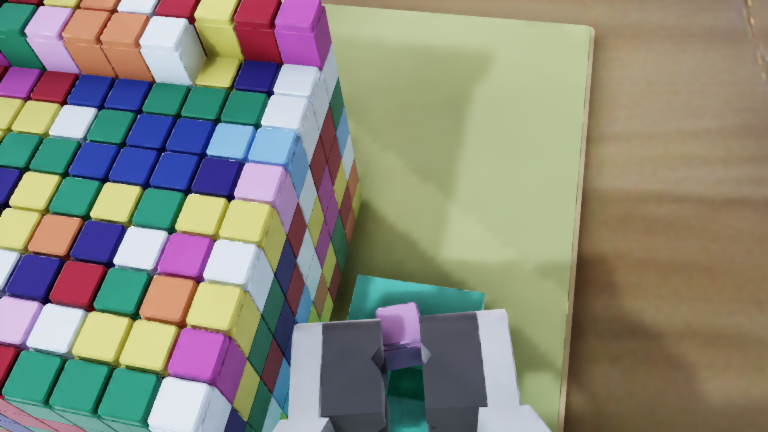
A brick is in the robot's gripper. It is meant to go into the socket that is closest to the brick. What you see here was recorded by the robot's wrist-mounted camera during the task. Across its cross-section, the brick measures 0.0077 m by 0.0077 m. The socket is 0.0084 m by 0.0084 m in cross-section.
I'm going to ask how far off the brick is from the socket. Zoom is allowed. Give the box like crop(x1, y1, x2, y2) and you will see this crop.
crop(330, 280, 470, 420)
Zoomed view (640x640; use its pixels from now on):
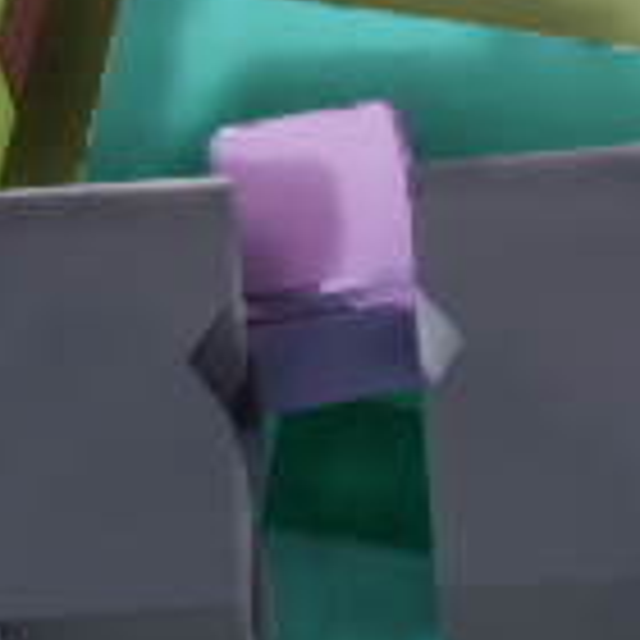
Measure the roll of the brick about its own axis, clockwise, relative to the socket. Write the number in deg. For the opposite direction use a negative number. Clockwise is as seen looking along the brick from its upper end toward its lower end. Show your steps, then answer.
Across its lower end, its midline runs from [241, 330] to [426, 296]
Matched to the socket, that would run from [242, 298] to [427, 328]
So it's rolled about 21° counterclockwise
Answer: -21
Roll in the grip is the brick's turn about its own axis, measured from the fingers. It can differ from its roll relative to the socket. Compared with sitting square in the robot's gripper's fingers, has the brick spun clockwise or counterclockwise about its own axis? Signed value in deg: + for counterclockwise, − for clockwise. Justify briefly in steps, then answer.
Across its lower end, its midline runs from [241, 330] to [426, 296]
Square in the fingers, that would run from [240, 319] to [428, 307]
So it's rolled about 7° counterclockwise
Answer: 7
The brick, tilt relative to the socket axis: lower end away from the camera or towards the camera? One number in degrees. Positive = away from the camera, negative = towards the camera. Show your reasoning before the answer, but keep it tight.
Lower end at [334, 313]
10 mm back along its center line: [318, 212]
If it were straight, that would be at [318, 216]
The difference has a component of 3.8 px away from the camera
At about 24.27 px/mm, that's 3.8 / 24.27 = 0.2 mm
Its upper end leans asin(0.2 / 10) = 1° that way, so its lower end points towards the camera
Answer: -1
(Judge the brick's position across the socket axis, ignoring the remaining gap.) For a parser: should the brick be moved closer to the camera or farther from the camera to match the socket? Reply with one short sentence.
It should be moved closer to the camera.
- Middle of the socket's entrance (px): [351, 441]
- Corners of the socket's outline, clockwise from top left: [274, 332], [466, 363], [432, 554], [234, 520]
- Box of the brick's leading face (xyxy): [227, 210, 444, 419]
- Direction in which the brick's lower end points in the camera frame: [0.08, 0.54, 0.84]
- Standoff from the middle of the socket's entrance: 7.0 mm
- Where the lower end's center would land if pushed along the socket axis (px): [344, 374]
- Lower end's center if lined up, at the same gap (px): [342, 382]
